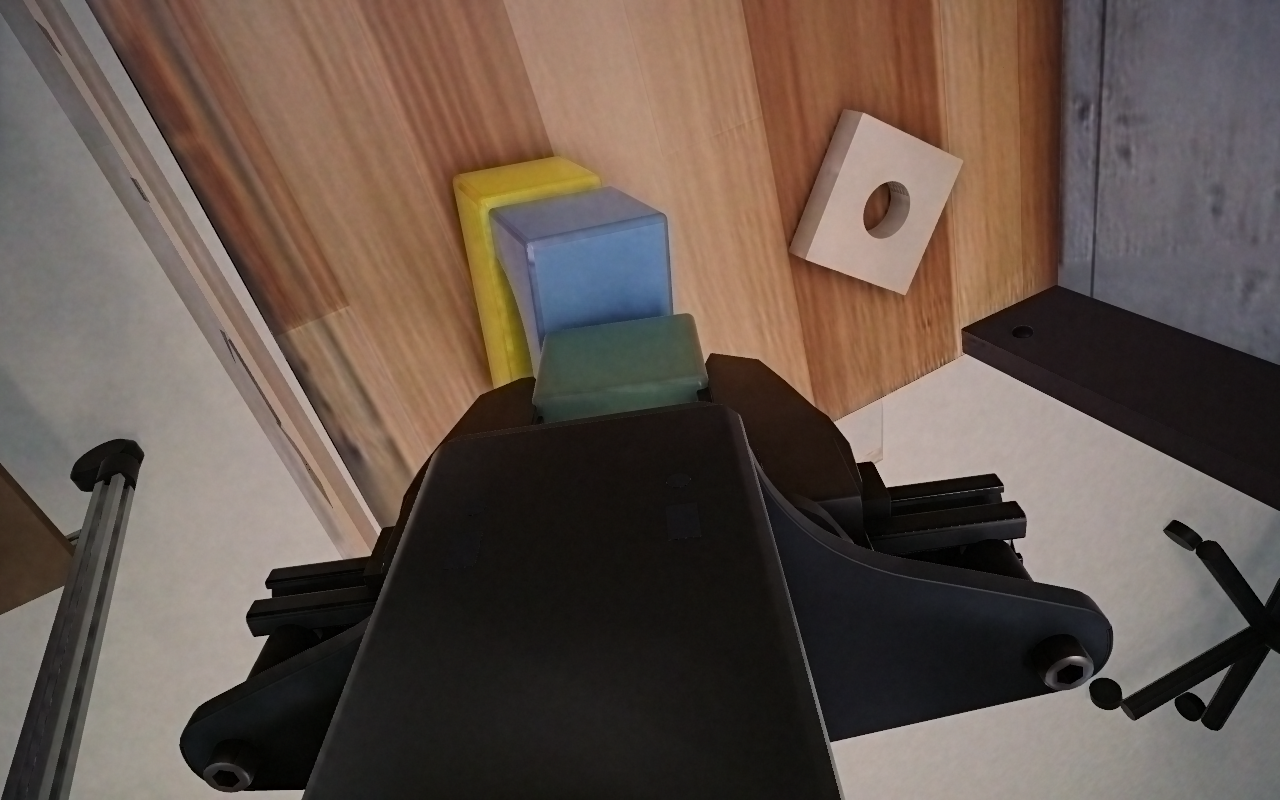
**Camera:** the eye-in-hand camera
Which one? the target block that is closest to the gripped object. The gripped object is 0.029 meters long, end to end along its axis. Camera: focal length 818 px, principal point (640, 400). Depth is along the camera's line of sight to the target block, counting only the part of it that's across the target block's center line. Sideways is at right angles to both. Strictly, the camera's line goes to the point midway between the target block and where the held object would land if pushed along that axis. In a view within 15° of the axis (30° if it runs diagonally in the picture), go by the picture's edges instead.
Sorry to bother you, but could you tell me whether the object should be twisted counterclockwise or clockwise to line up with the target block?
Clockwise
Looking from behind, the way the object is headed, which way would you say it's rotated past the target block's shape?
Counterclockwise.
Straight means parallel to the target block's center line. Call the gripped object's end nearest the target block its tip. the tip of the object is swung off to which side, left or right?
right
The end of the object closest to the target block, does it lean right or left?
It leans right.
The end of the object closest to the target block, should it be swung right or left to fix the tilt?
It should be swung left.
